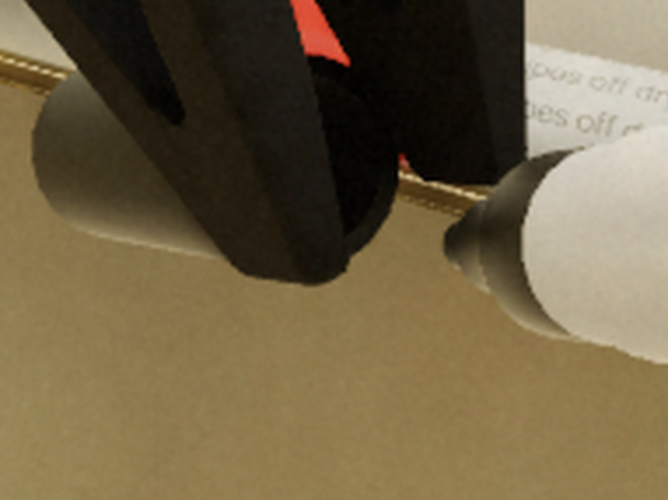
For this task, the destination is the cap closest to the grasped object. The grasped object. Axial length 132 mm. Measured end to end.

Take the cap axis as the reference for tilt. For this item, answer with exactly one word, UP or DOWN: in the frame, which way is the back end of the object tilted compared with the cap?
UP
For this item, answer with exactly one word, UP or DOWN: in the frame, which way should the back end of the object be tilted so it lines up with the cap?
DOWN
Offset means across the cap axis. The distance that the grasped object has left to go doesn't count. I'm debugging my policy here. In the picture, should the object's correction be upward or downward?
Upward
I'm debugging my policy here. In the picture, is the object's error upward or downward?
Downward
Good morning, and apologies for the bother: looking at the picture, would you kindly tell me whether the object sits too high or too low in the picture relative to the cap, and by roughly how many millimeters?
Too low, by 5 mm
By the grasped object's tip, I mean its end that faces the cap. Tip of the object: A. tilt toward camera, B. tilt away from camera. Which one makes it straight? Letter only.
A
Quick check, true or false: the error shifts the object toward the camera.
False
